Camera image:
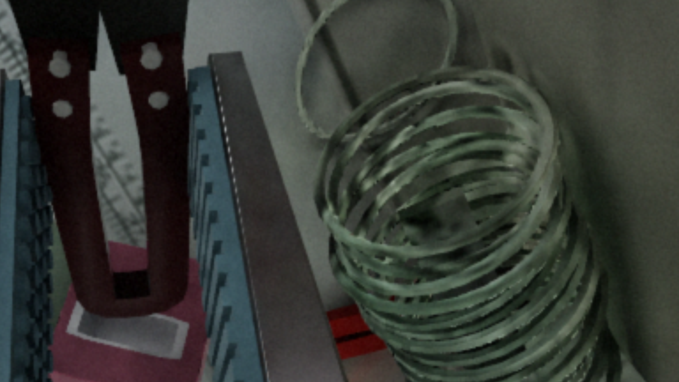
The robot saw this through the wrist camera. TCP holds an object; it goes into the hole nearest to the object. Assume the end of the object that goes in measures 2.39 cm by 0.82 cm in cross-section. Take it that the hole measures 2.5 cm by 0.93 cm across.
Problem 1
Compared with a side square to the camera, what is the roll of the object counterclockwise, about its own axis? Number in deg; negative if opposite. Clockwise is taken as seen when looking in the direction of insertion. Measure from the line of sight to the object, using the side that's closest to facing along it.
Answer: -1.0
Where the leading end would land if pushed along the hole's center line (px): [137, 328]

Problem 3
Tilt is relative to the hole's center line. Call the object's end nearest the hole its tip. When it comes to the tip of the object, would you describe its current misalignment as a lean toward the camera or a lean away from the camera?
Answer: Toward

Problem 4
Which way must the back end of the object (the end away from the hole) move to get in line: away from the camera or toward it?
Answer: Toward it
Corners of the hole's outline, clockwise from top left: [86, 300], [179, 322], [170, 355], [75, 333]
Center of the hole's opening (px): [127, 327]
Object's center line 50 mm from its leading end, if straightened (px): [117, 170]
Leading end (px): [134, 303]

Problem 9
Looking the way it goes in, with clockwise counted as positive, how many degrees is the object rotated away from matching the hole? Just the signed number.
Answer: -20.4

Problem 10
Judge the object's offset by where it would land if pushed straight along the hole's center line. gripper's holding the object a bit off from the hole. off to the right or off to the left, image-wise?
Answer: to the right

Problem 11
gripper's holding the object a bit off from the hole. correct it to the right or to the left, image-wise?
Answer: to the left
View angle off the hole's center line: 22.0 degrees
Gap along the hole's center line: 1.58 cm
